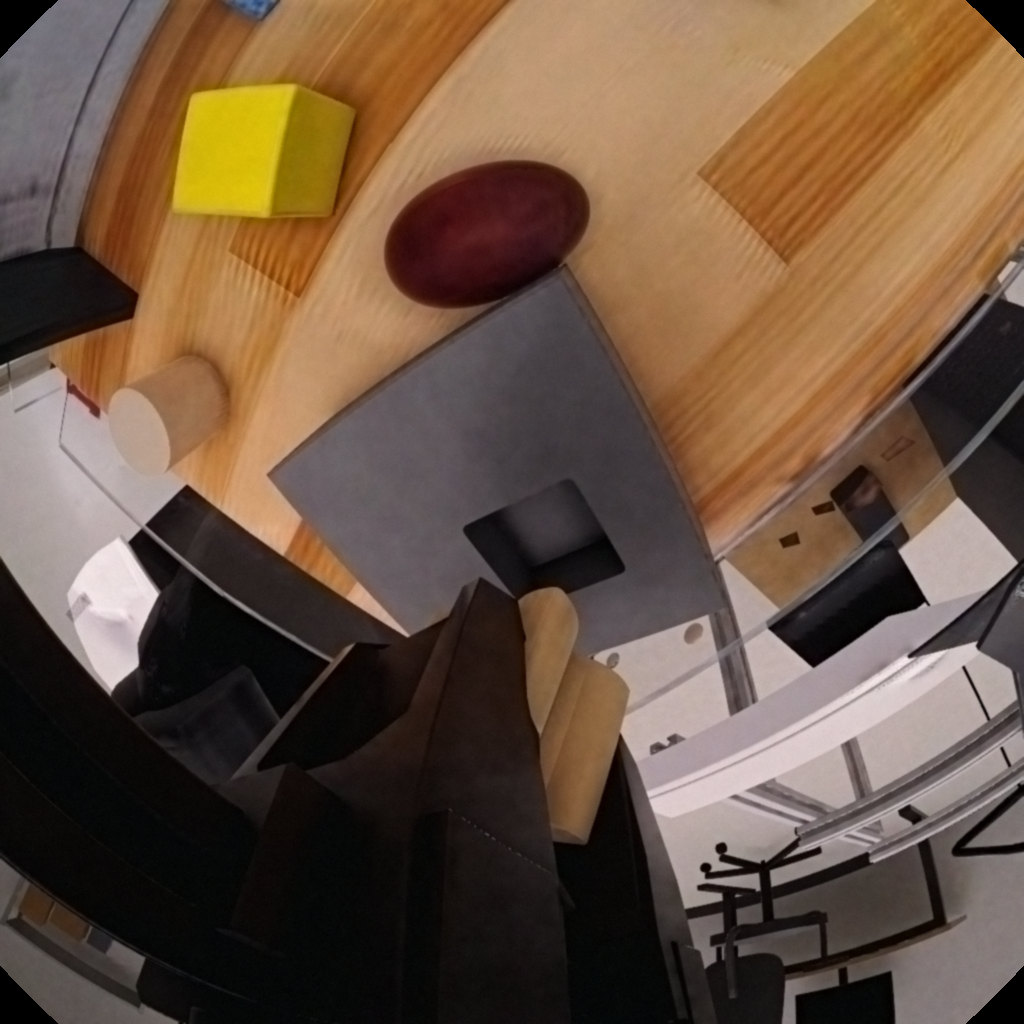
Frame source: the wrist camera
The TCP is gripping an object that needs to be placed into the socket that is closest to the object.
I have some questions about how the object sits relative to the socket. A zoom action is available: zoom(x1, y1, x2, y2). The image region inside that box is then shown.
zoom(300, 370, 730, 800)
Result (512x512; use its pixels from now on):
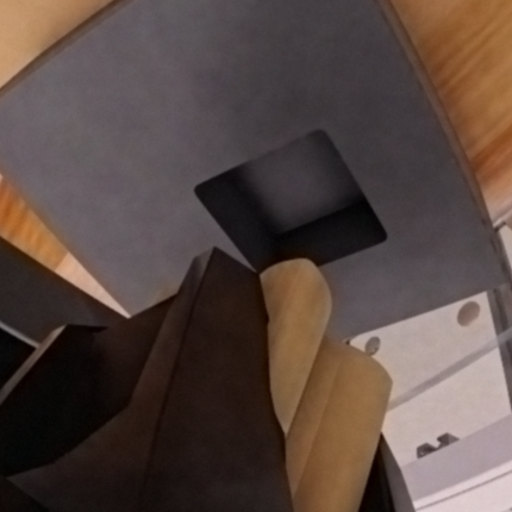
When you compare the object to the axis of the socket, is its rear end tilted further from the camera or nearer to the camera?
further
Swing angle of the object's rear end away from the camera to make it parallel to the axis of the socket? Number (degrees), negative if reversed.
-4
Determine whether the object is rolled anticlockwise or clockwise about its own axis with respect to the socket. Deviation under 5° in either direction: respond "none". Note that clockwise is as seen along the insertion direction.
none
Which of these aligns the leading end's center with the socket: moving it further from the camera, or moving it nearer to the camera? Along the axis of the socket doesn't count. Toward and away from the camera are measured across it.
further
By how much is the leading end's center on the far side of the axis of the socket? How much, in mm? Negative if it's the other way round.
-4
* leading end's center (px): (275, 338)
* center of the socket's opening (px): (291, 214)
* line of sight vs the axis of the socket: 38°
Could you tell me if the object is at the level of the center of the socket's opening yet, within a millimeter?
no
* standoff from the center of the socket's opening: 32 mm
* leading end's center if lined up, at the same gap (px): (272, 356)
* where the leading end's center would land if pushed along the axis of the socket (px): (294, 196)
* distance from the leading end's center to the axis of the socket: 4 mm
